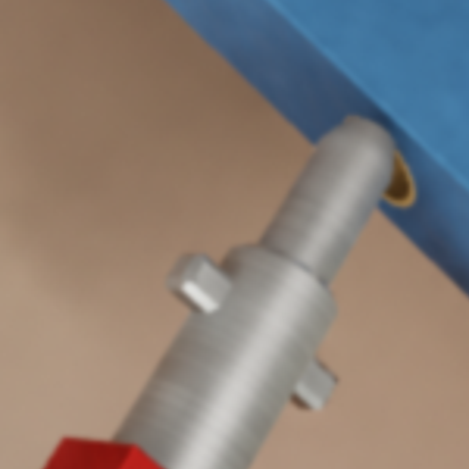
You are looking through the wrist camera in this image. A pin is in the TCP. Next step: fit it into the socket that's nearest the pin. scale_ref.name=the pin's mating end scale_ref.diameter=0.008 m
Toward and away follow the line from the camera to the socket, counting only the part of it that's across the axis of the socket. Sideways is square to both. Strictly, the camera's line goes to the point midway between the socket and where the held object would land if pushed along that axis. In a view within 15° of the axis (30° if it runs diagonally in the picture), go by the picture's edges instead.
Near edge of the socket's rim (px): (393, 150)
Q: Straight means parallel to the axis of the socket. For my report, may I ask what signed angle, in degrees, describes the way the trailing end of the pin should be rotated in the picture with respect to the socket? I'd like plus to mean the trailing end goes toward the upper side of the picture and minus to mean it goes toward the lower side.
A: +21°
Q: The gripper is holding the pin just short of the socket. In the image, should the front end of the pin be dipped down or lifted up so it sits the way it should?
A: down
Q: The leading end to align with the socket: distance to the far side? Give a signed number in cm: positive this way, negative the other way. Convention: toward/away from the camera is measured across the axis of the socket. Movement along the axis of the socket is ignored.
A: +0.5
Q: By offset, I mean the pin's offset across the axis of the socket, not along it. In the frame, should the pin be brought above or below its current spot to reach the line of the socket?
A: Below
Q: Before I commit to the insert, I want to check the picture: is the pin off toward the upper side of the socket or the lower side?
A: It's off toward the upper side in the picture.
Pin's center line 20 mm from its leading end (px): (273, 298)
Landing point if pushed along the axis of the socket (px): (379, 127)
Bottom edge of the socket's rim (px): (405, 199)
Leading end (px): (371, 132)
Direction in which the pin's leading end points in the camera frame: [0.46, -0.74, 0.49]
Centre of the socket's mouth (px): (377, 161)
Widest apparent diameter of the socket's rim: 94 px
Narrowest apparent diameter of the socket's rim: 38 px
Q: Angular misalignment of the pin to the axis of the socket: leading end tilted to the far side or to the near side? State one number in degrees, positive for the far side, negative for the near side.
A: +3
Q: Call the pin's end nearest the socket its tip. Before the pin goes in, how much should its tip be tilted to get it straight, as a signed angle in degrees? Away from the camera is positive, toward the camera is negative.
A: -3°
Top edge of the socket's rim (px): (350, 123)
